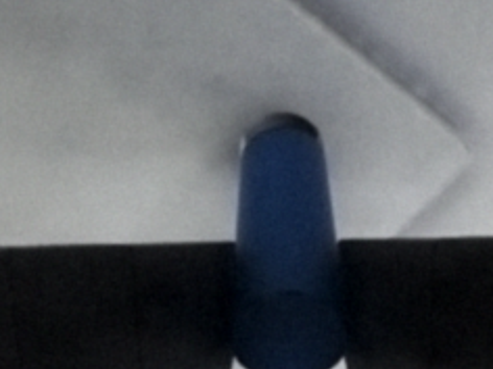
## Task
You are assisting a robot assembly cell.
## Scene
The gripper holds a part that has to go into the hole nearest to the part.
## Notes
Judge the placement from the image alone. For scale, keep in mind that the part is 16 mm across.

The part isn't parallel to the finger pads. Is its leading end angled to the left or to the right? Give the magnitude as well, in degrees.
Left, 1 deg
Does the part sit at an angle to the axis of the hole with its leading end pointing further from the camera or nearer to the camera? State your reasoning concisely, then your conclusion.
Leading end at (283, 163)
30 mm back along its center line: (286, 257)
If it were straight, that would be at (287, 246)
The difference has a component of 10.7 px further from the camera
At about 5.61 px/mm, that's 10.7 / 5.61 = 1.9 mm
Its back end leans asin(1.9 / 30) = 4° that way, so its leading end points nearer to the camera
Final answer: Nearer
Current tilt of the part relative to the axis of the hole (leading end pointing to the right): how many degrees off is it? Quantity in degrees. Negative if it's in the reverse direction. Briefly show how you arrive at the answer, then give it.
Leading end at (283, 163)
30 mm back along its center line: (286, 257)
If it were straight, that would be at (287, 246)
The difference has a component of 2.0 px to the left
At about 6.58 px/mm, that's 2.0 / 6.58 = 0.3 mm
Its back end leans asin(0.3 / 30) = 1° that way, so its leading end points to the right
Final answer: +1
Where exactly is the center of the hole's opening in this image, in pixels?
(281, 152)
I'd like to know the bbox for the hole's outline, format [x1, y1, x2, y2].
[240, 113, 323, 189]
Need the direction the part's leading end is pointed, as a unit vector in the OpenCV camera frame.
[-0.01, -0.50, 0.87]
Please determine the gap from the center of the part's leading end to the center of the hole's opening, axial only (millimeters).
10.5 mm
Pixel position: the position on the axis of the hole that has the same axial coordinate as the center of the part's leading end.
(283, 174)
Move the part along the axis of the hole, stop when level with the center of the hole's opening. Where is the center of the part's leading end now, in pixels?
(282, 141)
